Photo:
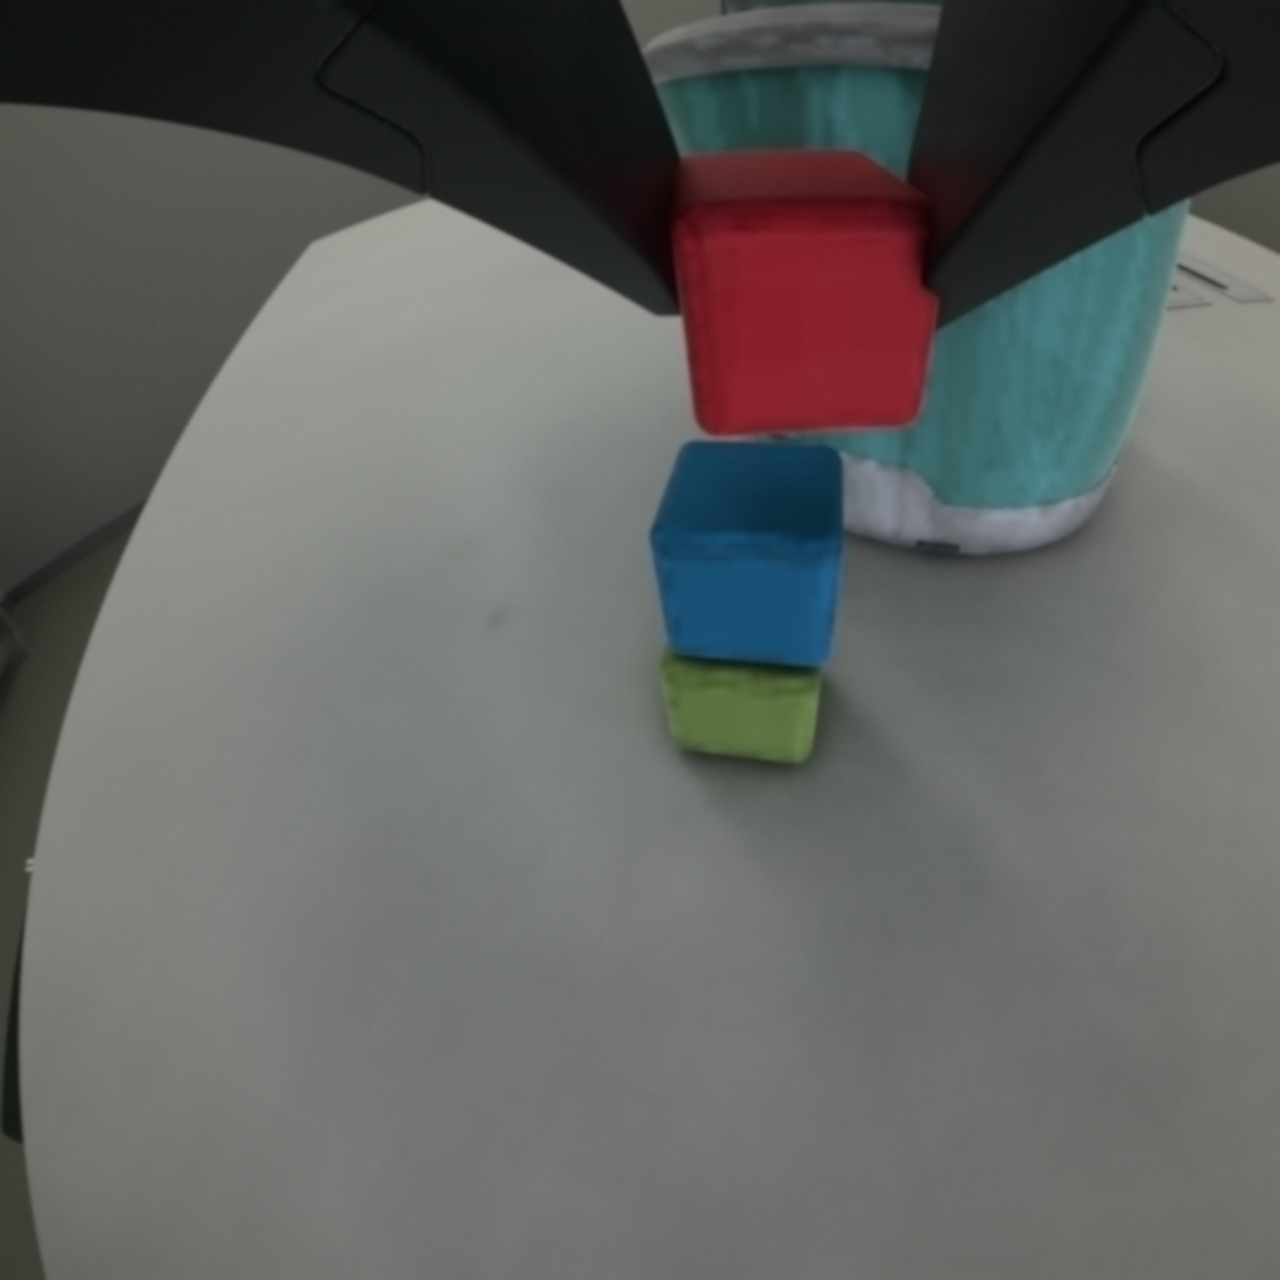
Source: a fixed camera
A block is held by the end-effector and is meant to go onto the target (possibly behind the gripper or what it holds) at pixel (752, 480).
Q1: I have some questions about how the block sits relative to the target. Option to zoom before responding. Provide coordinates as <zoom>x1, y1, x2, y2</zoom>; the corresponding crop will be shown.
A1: <zoom>530, 100, 1110, 680</zoom>
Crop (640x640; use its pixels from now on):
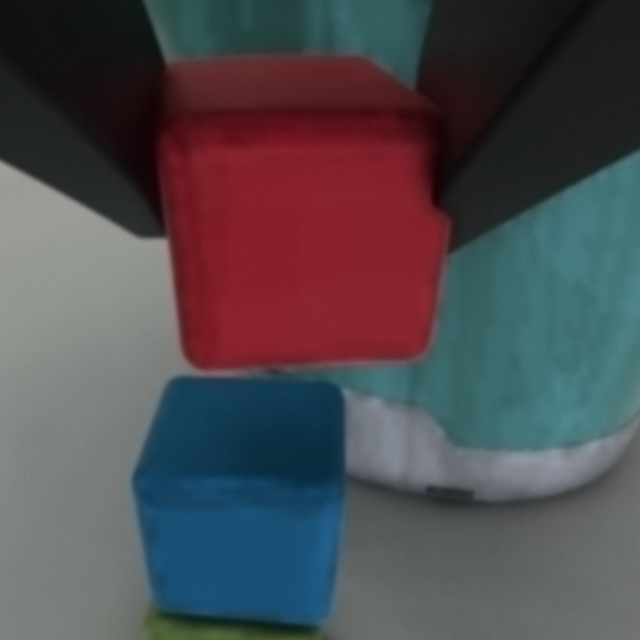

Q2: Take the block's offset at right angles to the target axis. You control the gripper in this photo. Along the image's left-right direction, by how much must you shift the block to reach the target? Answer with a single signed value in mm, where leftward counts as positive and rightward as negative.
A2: +5.7 mm

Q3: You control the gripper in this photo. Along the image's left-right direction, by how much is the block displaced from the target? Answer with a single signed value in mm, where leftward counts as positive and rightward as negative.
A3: -5.7 mm

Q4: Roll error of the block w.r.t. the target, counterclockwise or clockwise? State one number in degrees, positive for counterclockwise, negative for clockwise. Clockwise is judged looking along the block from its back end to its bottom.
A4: 13

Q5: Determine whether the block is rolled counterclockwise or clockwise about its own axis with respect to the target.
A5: Counterclockwise

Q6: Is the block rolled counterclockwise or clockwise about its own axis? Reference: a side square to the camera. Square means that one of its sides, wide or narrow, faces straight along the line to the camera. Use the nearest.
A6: Counterclockwise

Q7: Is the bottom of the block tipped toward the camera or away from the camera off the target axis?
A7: Away

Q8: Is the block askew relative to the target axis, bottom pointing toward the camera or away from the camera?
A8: Away

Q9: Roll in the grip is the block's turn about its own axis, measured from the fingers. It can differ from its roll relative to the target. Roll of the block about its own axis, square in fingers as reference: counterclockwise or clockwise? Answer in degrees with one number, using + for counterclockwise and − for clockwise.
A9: 14

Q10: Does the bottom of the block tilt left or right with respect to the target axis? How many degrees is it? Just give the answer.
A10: Left, 1°

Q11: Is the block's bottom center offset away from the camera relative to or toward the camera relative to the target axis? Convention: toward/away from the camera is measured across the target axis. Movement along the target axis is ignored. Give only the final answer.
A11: Toward

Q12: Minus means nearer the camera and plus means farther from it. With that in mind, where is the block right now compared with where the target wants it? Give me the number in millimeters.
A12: -3.6 mm
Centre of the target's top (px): (245, 419)
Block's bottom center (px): (289, 305)
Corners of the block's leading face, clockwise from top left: (172, 260), (364, 249), (430, 370), (187, 384)
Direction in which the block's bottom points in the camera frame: [0.14, 0.56, 0.81]
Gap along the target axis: 18.0 mm
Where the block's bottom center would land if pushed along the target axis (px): (290, 435)
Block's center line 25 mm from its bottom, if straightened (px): (278, 81)
